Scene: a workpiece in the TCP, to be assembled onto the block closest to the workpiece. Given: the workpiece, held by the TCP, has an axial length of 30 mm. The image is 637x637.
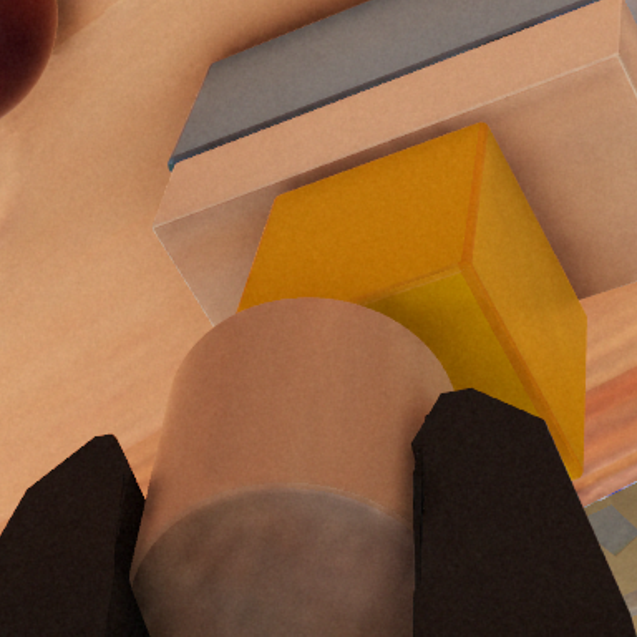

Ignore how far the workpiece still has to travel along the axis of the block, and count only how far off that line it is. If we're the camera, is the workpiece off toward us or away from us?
toward us
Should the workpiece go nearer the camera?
No
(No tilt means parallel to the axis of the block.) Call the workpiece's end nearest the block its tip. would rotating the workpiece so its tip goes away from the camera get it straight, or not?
no
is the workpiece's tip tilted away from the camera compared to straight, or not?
yes
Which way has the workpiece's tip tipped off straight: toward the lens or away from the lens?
Away from the lens, by 4°.
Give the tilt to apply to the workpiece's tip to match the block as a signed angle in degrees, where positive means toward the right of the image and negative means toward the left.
+5°
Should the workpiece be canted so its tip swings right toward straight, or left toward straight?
Right
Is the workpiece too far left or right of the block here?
left
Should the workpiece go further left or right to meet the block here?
right
